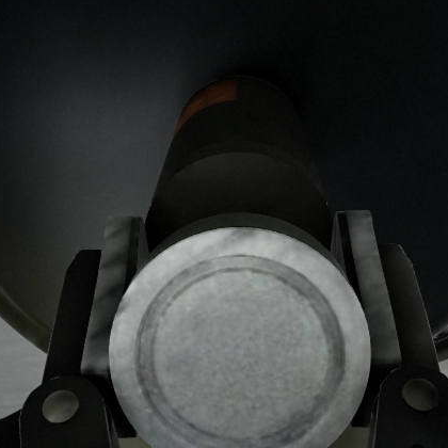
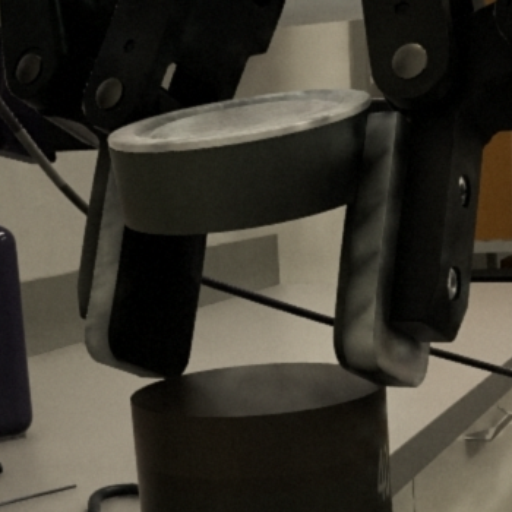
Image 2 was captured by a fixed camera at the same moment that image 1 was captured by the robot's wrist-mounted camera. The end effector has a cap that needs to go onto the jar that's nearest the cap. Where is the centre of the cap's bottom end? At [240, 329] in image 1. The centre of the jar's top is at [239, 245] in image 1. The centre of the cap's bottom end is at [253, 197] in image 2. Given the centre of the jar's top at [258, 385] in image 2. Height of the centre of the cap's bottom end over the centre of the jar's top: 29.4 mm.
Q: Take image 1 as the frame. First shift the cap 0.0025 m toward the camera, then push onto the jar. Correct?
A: No. Swing the cap's rear end 11.8° away from the camera, pivoting on its leading end. Then make that move, and slide it straight on.
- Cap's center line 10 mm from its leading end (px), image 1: [240, 350]
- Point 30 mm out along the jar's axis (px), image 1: [238, 318]
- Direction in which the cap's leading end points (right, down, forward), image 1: [0.00, -0.14, 0.99]
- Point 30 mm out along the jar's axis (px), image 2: [246, 194]
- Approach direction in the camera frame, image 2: [0.05, 0.98, 0.17]
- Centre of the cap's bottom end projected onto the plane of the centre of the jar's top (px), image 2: [264, 382]
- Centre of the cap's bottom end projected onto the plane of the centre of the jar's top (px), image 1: [240, 256]
